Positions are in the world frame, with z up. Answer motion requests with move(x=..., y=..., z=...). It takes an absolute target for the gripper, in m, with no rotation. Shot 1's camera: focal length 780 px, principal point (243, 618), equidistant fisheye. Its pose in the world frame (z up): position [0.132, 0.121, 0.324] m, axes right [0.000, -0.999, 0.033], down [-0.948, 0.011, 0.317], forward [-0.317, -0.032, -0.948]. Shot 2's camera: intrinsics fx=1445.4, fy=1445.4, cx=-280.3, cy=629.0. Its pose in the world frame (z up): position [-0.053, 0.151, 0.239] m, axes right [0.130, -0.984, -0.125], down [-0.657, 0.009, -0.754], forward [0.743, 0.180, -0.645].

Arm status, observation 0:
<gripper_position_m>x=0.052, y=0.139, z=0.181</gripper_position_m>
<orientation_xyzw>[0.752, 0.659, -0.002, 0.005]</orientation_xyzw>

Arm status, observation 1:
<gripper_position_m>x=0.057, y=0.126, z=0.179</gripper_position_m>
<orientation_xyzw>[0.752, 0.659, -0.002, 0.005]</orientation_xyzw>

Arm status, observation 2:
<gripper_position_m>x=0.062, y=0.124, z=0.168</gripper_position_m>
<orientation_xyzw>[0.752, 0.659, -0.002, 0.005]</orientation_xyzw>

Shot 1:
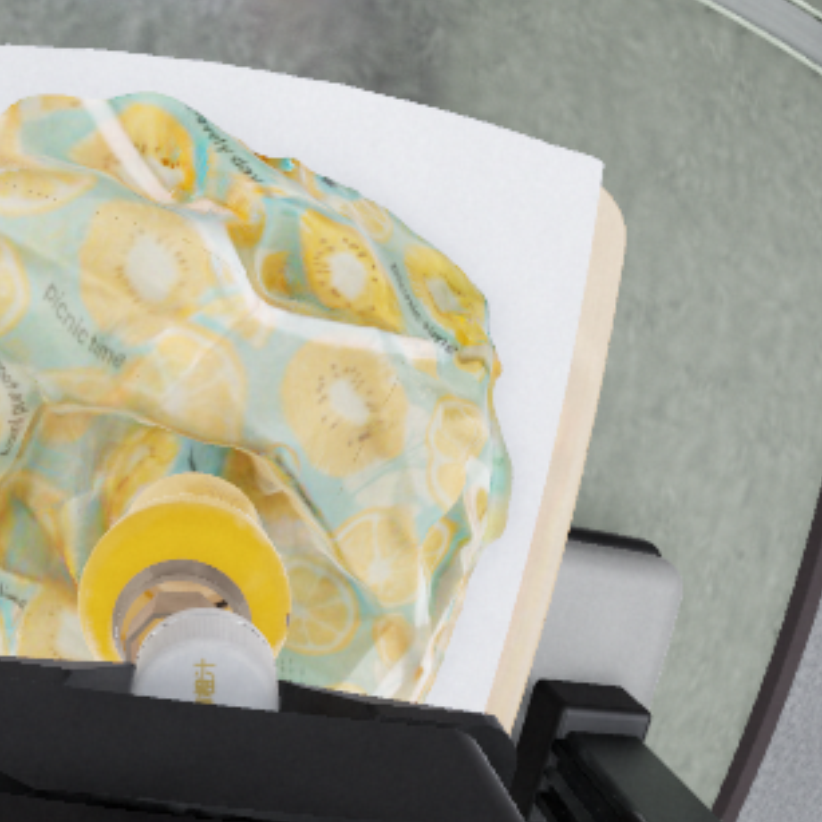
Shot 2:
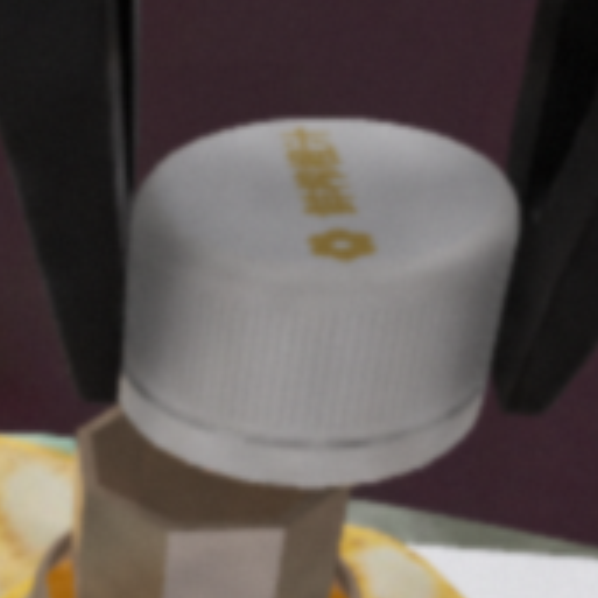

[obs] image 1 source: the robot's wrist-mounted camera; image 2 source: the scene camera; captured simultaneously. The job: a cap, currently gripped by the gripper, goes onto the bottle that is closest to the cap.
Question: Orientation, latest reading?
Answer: [0.752, 0.659, -0.002, 0.005]
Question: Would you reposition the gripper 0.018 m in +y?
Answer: move(x=0.062, y=0.142, z=0.168)
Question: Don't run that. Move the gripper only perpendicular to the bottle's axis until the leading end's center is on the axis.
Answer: move(x=0.062, y=0.131, z=0.168)
